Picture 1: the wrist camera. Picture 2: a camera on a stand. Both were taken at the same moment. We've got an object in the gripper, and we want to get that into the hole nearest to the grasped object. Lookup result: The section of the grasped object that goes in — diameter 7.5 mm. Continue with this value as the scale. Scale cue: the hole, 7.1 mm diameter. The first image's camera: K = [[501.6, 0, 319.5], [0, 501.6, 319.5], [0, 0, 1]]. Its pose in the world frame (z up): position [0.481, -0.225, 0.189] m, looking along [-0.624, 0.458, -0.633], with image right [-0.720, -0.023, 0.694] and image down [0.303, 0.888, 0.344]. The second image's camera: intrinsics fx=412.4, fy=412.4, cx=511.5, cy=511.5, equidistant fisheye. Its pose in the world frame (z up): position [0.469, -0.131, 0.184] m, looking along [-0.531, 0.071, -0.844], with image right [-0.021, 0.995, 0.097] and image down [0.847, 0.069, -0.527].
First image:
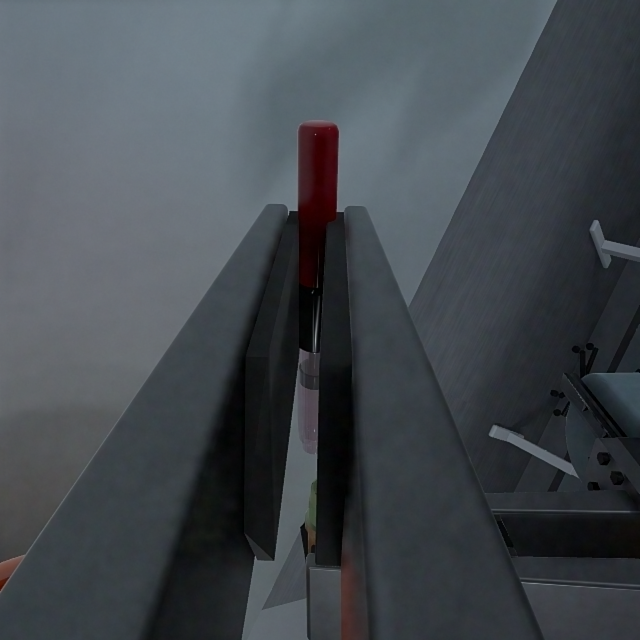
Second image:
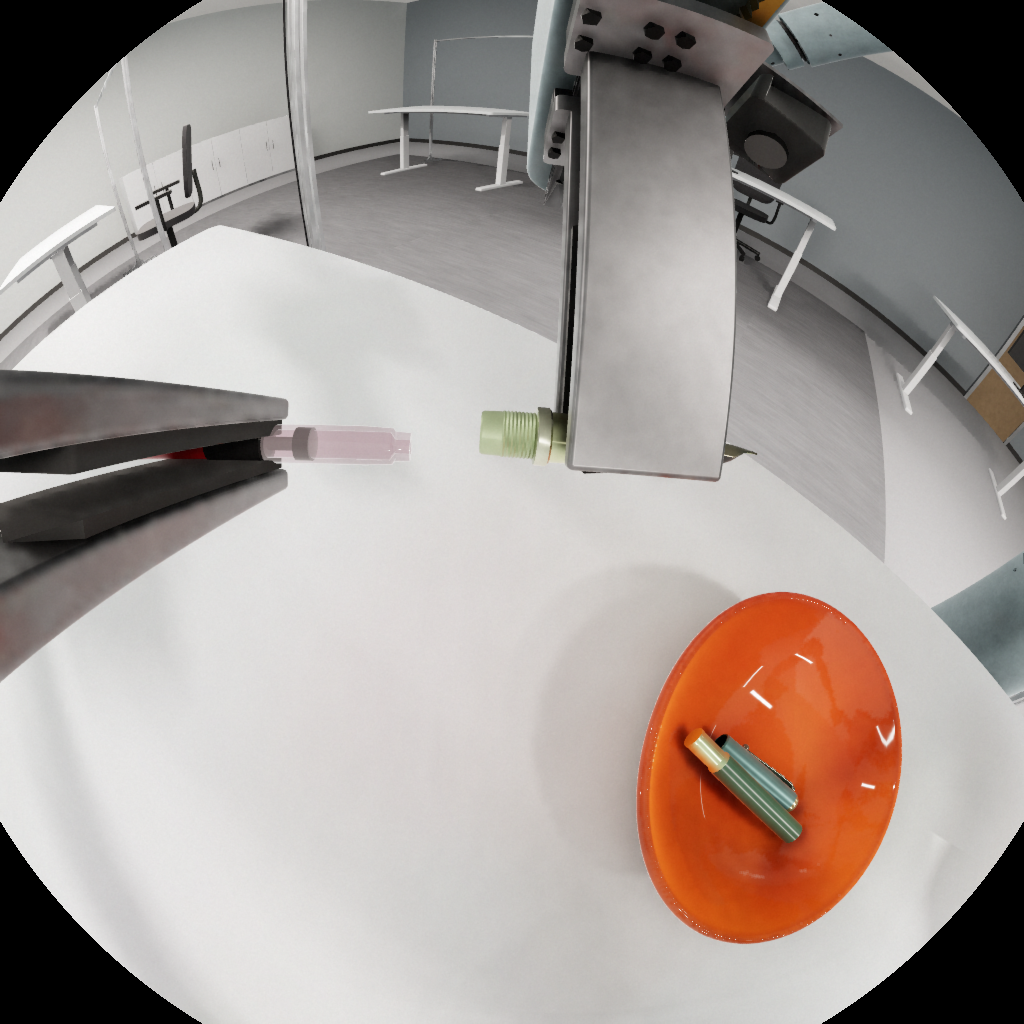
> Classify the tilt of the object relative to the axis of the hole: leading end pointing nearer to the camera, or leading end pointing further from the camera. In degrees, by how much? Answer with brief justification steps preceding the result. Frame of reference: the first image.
If it were straight, the object would be seen about 49° from end-on
It's seen about 43° from end-on
Its rear end leans 49 - 43 = 6° nearer to the camera, so its leading end points further from the camera
Answer: further, 6°
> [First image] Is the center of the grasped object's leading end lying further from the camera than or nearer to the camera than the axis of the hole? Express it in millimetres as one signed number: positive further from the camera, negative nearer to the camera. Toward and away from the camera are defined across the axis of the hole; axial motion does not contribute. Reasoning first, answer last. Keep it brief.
The first image: leading end at [313, 445], hole at [327, 486]
The second image: leading end at [410, 447], hole at [480, 432]
Let g be the gap along the axis, d the offset away from the first image's camera, and s the offset to the right in the first image
s ≈ -3.5 mm
In the first image it looks 9.0 mm out along the axis: 0.71 g + 0.71 d + 0.01 s = 9.0
In the second image it looks 13.2 mm out along the axis: 1.0 g - 0.03 d = 13.2
Solving: g = 13.2 mm, d = -0.5 mm
Answer: -0.5
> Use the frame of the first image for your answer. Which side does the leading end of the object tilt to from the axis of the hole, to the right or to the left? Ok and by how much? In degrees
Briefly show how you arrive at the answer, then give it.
Leading end at [313, 445]
50 mm back along its center line: [316, 247]
If it were straight, that would be at [316, 237]
The difference has a component of 1.0 px to the right
At about 5.47 px/mm, that's 1.0 / 5.47 = 0.2 mm
Its rear end leans asin(0.2 / 50) = 0° that way
Answer: 0°
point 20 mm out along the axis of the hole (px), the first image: [329, 421]
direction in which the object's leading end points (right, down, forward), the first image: [-0.02, 0.84, 0.54]
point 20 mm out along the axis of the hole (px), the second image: [378, 427]
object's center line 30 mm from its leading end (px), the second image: [266, 443]
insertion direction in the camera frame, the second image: [1.00, 0.06, 0.06]
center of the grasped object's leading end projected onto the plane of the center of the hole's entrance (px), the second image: [479, 450]
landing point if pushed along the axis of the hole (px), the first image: [313, 487]
